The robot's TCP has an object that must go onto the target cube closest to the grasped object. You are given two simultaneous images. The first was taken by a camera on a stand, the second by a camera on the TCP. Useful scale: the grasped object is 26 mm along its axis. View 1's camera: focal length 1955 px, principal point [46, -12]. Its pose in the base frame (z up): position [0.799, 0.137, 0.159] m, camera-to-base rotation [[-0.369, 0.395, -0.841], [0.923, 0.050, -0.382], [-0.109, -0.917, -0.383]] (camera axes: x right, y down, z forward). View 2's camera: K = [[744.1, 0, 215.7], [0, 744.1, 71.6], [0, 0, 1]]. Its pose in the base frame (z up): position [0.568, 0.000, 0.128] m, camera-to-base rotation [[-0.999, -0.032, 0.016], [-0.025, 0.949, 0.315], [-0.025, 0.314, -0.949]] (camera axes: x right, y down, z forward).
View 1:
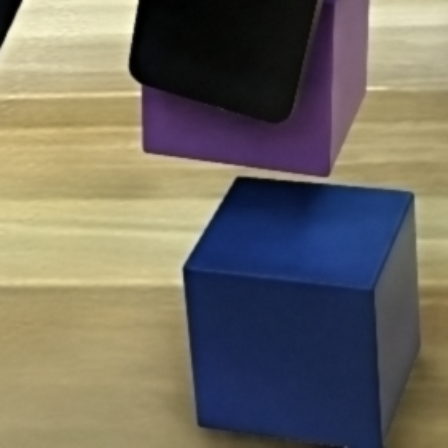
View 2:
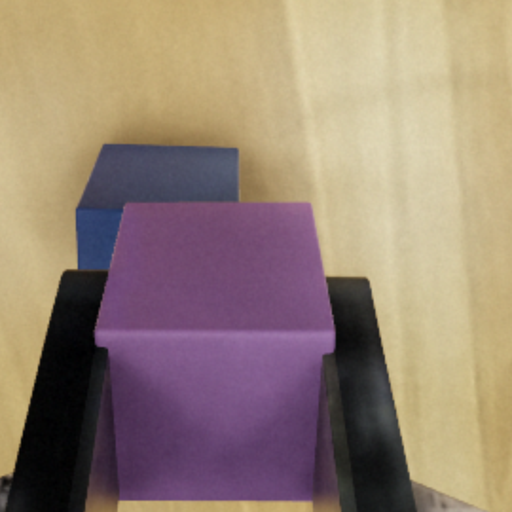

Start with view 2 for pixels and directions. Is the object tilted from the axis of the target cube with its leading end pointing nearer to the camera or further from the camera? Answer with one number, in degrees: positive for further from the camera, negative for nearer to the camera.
-4
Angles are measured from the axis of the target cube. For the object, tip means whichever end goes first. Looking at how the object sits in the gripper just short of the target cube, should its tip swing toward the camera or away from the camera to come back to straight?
Its tip should swing 4° away from the camera.
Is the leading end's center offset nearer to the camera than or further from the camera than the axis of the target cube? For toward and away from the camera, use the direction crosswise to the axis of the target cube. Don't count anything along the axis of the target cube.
nearer
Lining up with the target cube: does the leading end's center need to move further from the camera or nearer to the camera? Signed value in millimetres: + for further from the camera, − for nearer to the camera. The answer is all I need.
9.0
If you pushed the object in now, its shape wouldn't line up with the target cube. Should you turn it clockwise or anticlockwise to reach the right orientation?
Turn it clockwise.
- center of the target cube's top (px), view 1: [300, 227]
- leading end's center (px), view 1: [257, 123]
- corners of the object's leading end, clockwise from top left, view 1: [192, 72], [367, 94], [329, 180], [141, 154]
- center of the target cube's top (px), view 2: [157, 283]
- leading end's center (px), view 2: [219, 276]
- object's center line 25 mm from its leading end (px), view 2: [216, 419]
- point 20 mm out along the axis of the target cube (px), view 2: [142, 370]
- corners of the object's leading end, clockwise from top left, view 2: [124, 200], [312, 199], [306, 346], [135, 346]
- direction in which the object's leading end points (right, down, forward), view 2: [0.02, -0.38, 0.92]
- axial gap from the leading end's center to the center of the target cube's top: 9.9 mm
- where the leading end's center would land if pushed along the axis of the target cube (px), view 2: [220, 240]
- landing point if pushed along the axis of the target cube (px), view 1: [261, 186]
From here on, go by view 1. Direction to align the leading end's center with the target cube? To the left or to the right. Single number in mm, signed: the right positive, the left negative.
4.9
